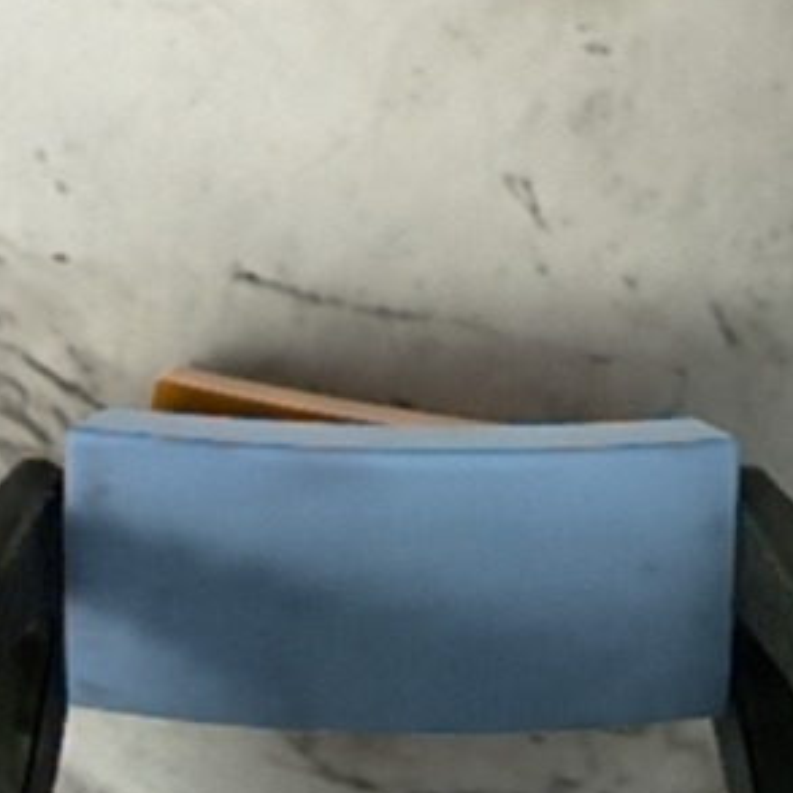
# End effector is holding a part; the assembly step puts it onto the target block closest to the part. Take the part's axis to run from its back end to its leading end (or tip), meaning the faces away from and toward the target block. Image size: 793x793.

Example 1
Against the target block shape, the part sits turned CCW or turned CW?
CCW
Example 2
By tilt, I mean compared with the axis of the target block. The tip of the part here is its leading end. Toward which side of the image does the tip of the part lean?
Right
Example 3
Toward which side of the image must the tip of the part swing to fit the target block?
Left
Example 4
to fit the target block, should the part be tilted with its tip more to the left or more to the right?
left
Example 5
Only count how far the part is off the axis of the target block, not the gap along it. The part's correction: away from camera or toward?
Away from the camera.
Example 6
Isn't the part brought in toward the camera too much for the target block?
Yes
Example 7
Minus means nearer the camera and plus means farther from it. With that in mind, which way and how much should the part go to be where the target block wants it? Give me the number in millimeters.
+2 mm
